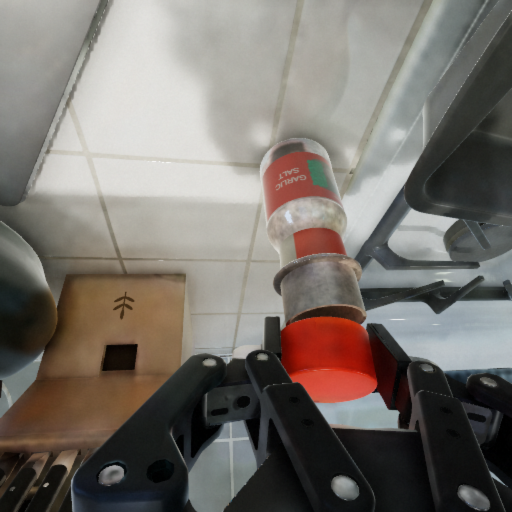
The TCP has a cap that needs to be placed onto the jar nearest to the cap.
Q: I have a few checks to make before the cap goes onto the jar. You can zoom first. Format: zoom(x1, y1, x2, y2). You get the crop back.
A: zoom(240, 250, 410, 420)
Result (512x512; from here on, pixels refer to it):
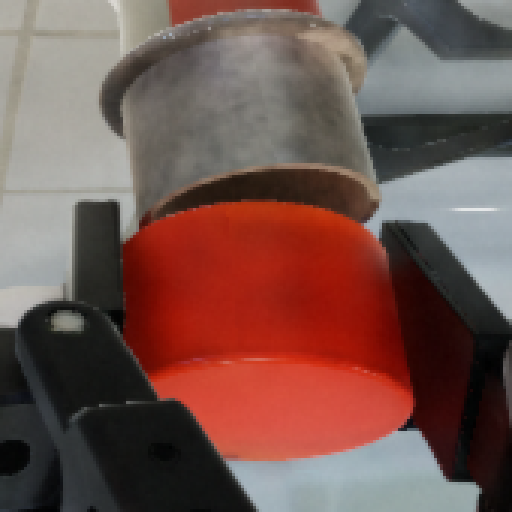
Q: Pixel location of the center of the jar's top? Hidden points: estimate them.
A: [258, 218]
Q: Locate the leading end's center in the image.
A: [247, 267]
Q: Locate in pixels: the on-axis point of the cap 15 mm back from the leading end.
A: [255, 359]
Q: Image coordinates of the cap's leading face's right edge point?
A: [386, 257]
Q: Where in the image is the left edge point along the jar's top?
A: [138, 237]
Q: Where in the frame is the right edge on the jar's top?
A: [382, 198]
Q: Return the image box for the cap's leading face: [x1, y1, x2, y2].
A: [113, 199, 385, 322]
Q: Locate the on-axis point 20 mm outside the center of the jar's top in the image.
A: [284, 347]
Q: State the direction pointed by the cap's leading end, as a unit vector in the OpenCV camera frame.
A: [0.04, -0.77, 0.64]
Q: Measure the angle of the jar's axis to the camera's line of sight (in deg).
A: 68°
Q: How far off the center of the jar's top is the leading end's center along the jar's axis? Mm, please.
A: 4.7 mm
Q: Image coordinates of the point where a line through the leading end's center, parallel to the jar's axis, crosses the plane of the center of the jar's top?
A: [241, 239]
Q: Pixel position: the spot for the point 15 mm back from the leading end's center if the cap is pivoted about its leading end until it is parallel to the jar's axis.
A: [265, 362]
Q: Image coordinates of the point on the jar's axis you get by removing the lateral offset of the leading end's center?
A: [264, 246]
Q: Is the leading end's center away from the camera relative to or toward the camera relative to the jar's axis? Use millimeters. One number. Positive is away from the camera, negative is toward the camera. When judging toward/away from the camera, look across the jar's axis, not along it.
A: 7.5
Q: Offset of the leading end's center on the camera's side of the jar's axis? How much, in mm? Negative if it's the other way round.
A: -7.5
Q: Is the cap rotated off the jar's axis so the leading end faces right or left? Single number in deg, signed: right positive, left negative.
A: 5
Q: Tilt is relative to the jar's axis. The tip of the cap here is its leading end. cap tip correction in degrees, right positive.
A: -5
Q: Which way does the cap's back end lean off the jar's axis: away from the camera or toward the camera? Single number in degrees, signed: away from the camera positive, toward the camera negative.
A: -6
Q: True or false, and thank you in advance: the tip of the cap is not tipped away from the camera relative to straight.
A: False
